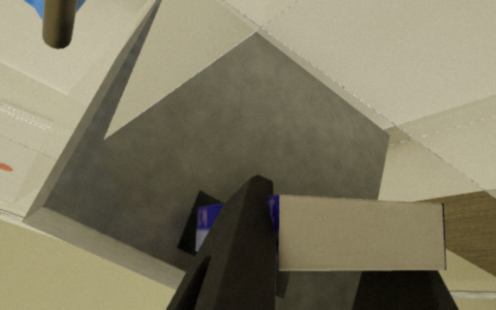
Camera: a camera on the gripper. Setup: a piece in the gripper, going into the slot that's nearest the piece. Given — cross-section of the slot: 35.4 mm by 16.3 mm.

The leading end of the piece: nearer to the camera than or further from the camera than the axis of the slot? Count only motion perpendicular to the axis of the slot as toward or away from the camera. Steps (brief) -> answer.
Leading end at (252,230), slot at (242,246)
Gap along the axis ≈ 4.4 mm
Pushed straight in, it lands at (242,232)
Its miss has a component of 2.2 px further from the camera
Scale that way ≈ 3.08 px/mm
Offset = 2.2 / 3.08 = 0.7 mm
Final answer: further
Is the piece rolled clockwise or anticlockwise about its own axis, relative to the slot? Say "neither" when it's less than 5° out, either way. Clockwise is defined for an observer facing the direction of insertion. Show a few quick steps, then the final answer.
Across its leading end, its midline runs from (251,251) to (252,209)
Matched to the slot, that would run from (243,250) to (259,211)
So it's rolled about 23° anticlockwise
Final answer: anticlockwise
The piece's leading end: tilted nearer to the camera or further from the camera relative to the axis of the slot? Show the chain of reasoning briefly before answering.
If it were straight, the piece would be seen about 35° from end-on
It's seen about 20° from end-on
Its tail end leans 35 - 20 = 15° nearer to the camera, so its leading end points further from the camera
Final answer: further
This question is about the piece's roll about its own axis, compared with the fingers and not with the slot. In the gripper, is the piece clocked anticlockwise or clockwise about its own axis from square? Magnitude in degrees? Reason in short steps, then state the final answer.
Across its leading end, its midline runs from (251,251) to (252,209)
Square in the fingers, that would run from (245,250) to (258,211)
So it's rolled about 18° anticlockwise
Final answer: anticlockwise, 18°
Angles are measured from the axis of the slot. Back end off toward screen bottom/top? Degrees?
Toward screen bottom, 4°
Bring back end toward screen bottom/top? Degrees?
Toward screen top, 4°
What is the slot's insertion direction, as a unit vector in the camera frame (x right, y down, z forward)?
[-0.55, 0.23, 0.80]
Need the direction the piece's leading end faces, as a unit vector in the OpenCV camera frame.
[-0.33, 0.14, 0.93]
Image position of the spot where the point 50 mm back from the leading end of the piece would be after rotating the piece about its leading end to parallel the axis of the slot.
(410,203)
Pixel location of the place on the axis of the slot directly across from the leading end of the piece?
(251,244)
